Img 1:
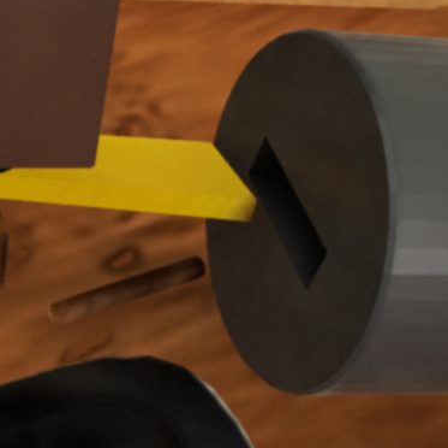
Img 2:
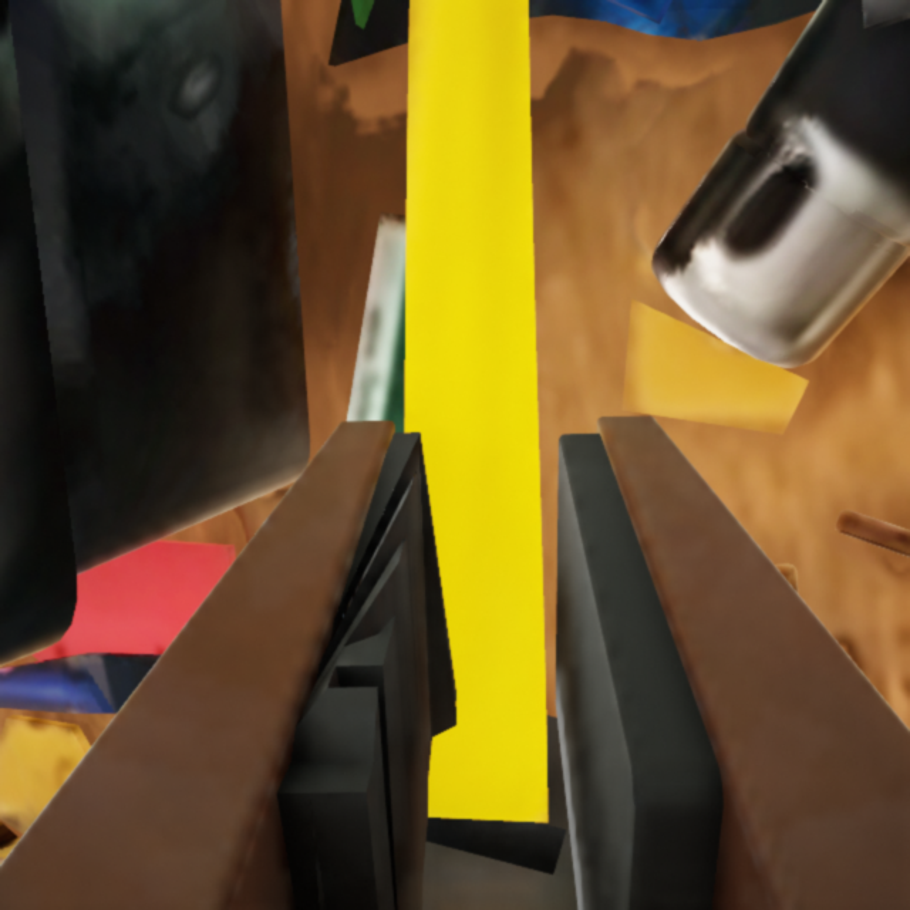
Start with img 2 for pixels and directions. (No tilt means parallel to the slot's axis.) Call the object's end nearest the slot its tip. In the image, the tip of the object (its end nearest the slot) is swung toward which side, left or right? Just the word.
left
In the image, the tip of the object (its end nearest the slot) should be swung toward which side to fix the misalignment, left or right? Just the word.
right
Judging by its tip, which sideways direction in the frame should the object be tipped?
Right
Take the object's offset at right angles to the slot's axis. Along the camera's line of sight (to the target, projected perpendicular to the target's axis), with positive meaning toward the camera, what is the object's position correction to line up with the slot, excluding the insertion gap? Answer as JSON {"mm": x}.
{"mm": -3.4}
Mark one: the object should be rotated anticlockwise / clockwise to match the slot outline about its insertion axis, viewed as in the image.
clockwise
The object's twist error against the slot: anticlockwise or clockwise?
The twist error is anticlockwise.
